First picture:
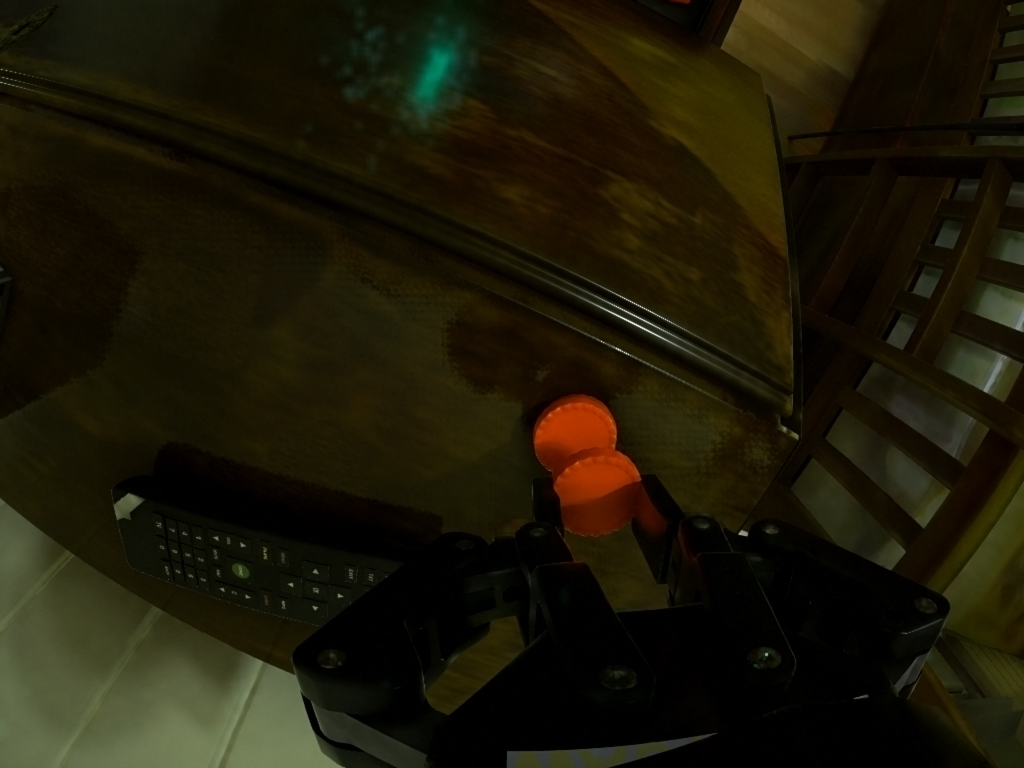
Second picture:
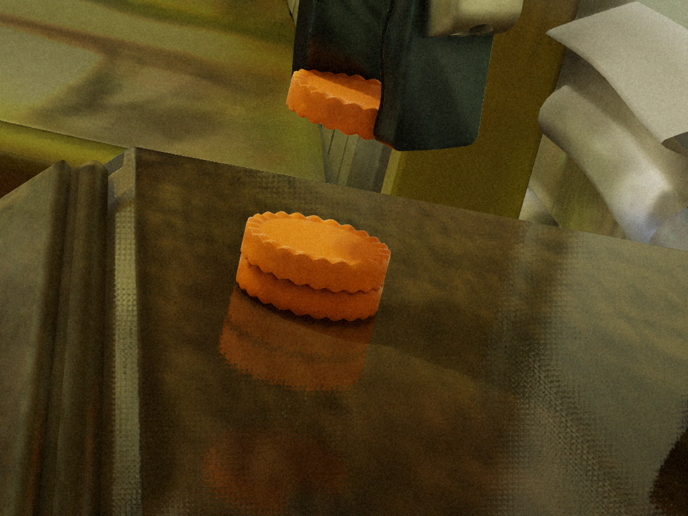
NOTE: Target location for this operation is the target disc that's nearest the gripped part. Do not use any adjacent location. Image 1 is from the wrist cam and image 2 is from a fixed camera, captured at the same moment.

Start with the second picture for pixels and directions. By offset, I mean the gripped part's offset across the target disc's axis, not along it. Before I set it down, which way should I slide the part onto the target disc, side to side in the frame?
Left

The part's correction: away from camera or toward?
Toward the camera.

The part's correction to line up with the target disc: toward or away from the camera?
Toward

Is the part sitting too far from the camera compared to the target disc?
Yes
